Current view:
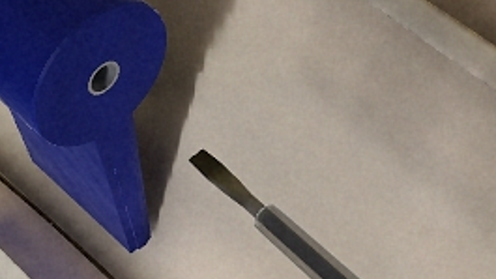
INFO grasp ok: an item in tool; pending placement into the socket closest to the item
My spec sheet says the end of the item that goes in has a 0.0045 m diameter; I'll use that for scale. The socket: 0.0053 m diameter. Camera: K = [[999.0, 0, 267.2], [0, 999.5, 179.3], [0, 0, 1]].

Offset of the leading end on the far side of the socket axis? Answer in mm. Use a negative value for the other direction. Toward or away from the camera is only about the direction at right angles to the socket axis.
-7.0
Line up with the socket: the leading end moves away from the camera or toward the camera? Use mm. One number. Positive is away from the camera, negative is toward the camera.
7.0
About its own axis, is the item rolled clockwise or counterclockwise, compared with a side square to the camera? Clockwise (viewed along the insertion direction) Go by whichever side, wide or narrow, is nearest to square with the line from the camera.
clockwise
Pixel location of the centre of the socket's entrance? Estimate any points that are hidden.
(104, 78)
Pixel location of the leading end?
(195, 154)
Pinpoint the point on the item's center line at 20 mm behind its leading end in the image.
(291, 240)
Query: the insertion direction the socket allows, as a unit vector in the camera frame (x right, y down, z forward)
[-0.71, -0.59, 0.39]
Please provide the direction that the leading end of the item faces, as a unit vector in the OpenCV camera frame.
[-0.69, -0.60, 0.42]
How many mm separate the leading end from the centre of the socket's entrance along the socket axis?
25.2 mm
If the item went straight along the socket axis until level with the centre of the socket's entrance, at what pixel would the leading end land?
(85, 61)
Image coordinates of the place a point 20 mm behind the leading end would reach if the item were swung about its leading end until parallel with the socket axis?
(295, 238)
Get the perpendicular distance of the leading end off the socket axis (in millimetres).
7.0 mm
